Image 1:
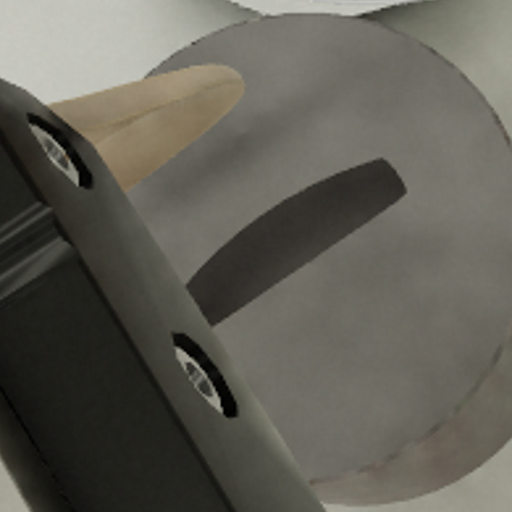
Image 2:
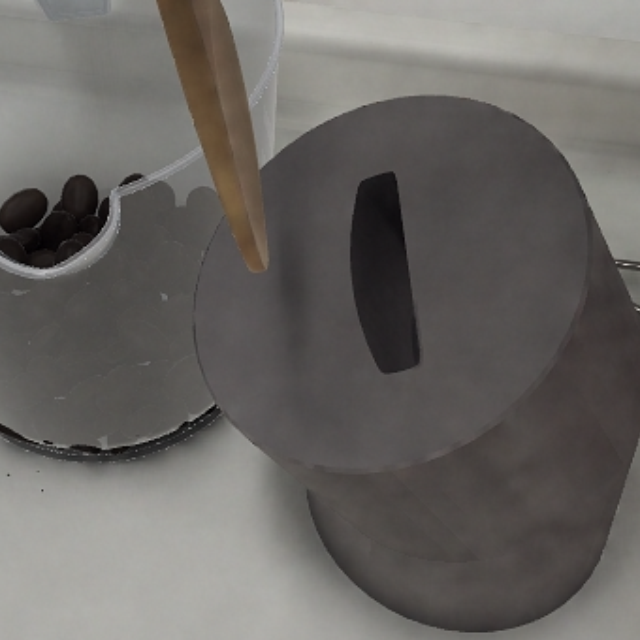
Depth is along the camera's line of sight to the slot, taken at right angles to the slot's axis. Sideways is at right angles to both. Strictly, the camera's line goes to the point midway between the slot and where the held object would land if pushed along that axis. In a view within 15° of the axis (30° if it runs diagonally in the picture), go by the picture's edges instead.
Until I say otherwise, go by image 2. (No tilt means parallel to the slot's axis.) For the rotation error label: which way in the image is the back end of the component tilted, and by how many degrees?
Right, 10.8°
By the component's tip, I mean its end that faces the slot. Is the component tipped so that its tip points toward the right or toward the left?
Its tip points toward the left.
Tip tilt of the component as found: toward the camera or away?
As found, the tip is tilted 12.2° away from the camera.
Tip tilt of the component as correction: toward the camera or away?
As correction, the tip should be tilted 12.2° toward the camera.
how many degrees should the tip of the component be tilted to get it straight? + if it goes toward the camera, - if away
+12.2°
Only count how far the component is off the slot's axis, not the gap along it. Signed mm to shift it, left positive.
-8.5 mm
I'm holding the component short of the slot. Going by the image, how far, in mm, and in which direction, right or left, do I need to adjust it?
8.5 mm, right
